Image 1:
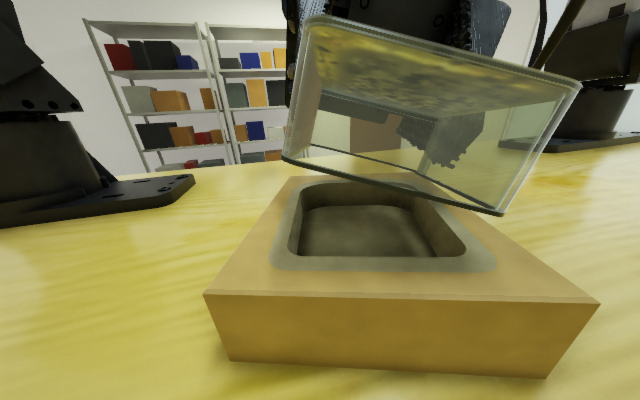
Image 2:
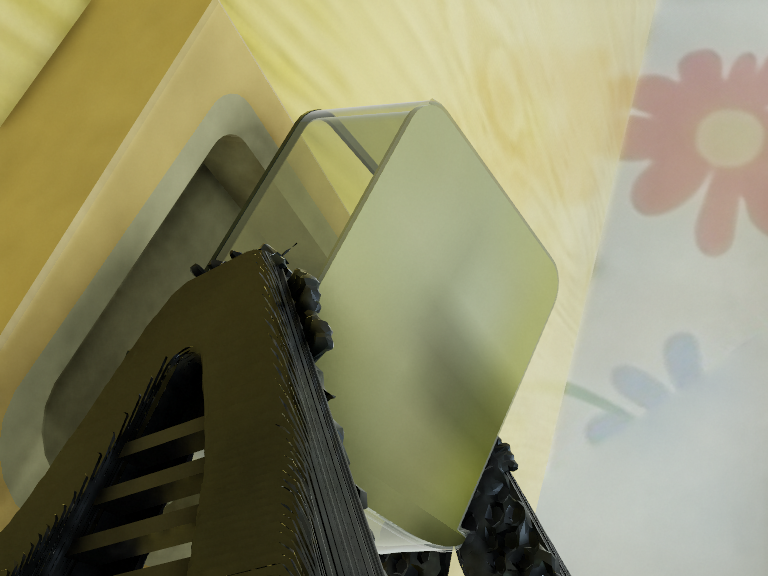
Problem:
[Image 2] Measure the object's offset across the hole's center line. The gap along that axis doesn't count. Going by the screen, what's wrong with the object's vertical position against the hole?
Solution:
It's high

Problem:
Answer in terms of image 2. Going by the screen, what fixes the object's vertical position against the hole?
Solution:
Bring it lower

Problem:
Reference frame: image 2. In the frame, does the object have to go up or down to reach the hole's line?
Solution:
It has to go down in the frame.

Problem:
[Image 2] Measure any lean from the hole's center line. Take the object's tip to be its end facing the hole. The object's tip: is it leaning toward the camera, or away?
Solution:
away

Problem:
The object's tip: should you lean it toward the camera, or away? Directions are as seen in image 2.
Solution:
toward

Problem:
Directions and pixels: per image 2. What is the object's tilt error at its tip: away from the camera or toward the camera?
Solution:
The tip is off by 17° away from the camera.
